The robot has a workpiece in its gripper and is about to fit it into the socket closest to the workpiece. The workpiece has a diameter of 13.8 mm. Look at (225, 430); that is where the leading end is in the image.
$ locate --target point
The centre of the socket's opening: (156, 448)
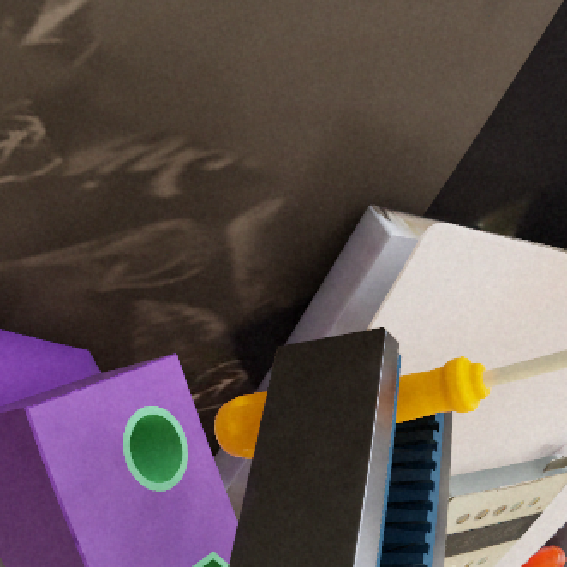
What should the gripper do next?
Swing the workpiece's rear end 3 degrees toward the camera, pivoting on its leading end. Shift the workpiece 1.7 mm down in the image and 4.1 mm away from the camera. Then push it straight in.
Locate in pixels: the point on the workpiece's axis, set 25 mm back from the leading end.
(322, 413)
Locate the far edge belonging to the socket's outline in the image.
(181, 444)
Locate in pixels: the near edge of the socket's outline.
(130, 452)
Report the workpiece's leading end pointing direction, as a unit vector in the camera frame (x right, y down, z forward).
[-0.83, 0.32, 0.46]
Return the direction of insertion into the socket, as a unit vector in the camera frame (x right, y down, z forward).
[-0.80, 0.34, 0.49]
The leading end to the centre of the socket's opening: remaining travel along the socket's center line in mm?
27.0 mm
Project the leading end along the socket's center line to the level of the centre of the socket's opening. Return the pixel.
(143, 443)
